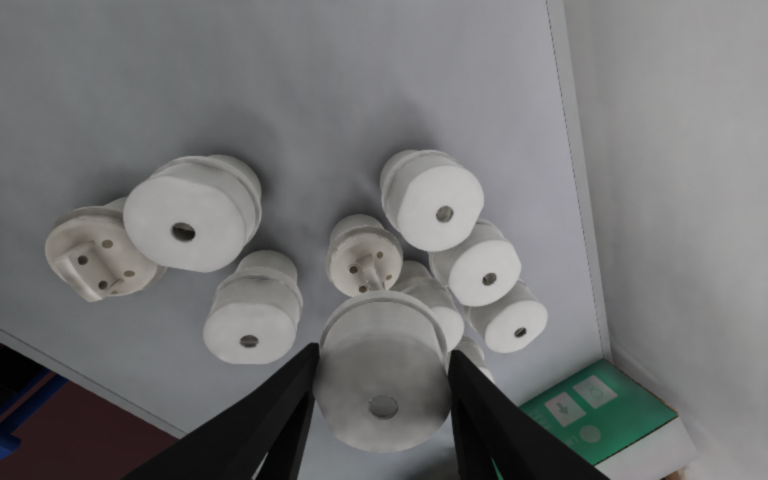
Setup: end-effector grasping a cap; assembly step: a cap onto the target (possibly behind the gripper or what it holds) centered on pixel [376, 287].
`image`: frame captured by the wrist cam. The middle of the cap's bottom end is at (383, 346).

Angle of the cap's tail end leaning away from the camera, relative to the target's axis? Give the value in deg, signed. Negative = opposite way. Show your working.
If it were straight, the cap would be seen about 48° from end-on
It's seen about 34° from end-on
Its tail end leans 48 - 34 = 14° towards the camera, so its leading end points away from the camera
Answer: -14
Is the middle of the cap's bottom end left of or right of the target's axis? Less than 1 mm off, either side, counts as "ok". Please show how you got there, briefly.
Leading end at (383, 346), target at (376, 287)
Gap along the axis ≈ 41.1 mm
Pushed straight on, it lands at (368, 288)
Its miss has a component of 8.1 px left
Scale that way ≈ 1.88 px/mm
Offset = 8.1 / 1.88 = 4.3 mm
Answer: Left
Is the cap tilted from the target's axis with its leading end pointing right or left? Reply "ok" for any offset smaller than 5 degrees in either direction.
Right
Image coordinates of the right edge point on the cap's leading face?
(443, 333)
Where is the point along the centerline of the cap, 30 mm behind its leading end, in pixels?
(382, 404)
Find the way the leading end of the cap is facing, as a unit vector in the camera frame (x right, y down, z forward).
[0.00, -0.24, 0.97]
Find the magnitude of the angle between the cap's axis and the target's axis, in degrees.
17 degrees
